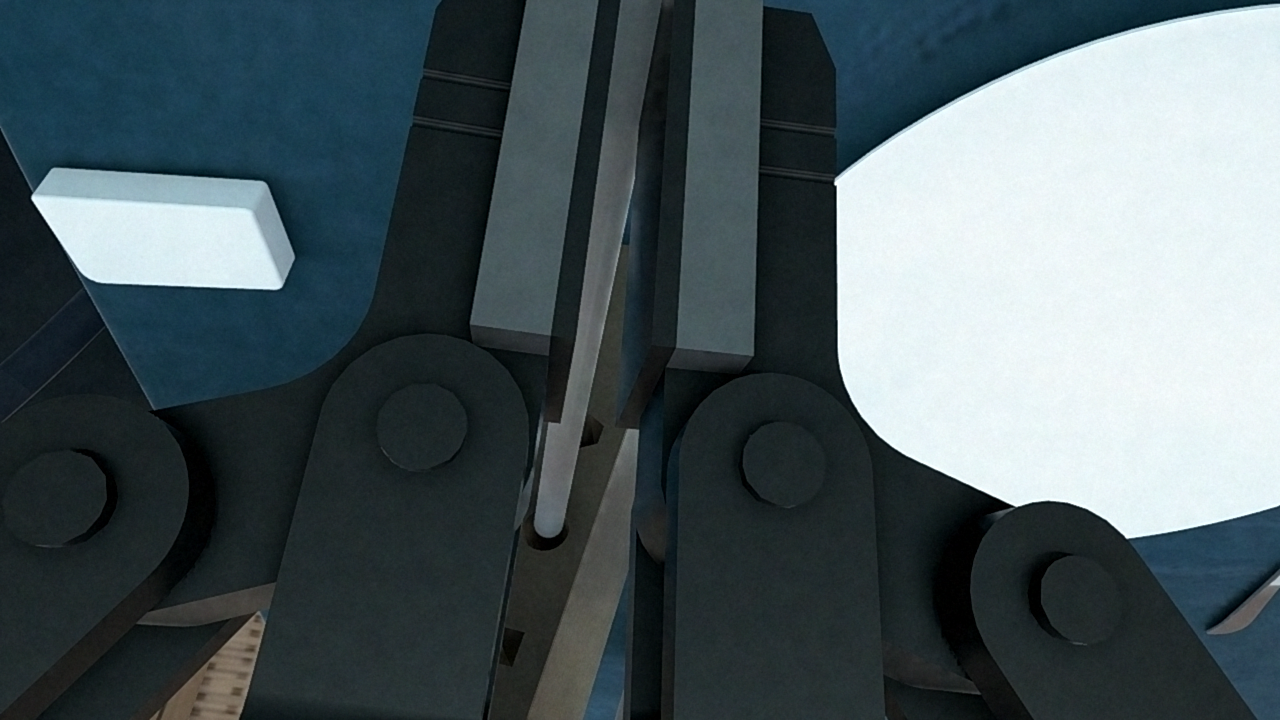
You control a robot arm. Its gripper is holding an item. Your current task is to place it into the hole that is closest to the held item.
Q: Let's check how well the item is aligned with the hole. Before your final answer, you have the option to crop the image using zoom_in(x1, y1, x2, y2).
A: zoom_in(500, 420, 660, 580)
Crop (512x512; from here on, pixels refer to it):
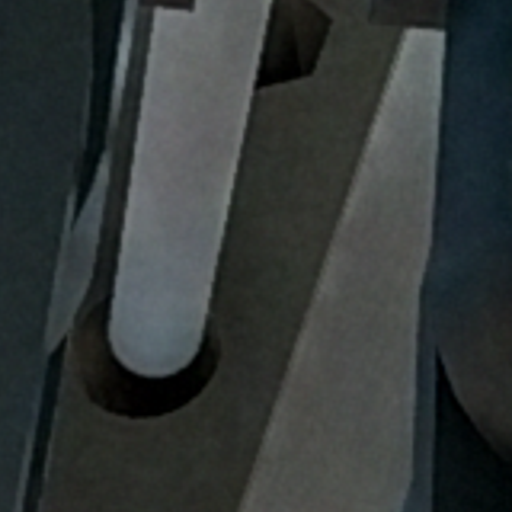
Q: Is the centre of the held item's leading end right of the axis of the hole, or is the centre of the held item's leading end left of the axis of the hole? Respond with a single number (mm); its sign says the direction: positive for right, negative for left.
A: 0.7
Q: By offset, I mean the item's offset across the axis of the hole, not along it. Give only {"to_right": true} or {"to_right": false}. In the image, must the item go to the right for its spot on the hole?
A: {"to_right": false}
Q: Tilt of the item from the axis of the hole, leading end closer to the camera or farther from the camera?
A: Farther
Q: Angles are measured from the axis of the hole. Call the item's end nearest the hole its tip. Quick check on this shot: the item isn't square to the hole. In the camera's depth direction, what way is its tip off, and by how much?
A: Away from the camera, 9°
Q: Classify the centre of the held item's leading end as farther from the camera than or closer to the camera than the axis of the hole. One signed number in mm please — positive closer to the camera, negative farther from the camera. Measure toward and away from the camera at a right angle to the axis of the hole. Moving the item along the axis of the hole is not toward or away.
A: 0.6
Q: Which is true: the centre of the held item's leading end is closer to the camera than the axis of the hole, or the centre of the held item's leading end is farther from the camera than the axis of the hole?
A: Closer
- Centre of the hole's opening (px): [146, 349]
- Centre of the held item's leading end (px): [154, 337]
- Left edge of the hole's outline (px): [72, 371]
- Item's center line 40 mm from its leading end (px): [203, 53]
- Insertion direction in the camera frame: [0.04, 0.63, 0.78]
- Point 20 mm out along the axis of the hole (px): [103, 190]
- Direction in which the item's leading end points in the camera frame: [-0.15, 0.53, 0.83]
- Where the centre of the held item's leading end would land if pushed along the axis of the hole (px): [159, 354]
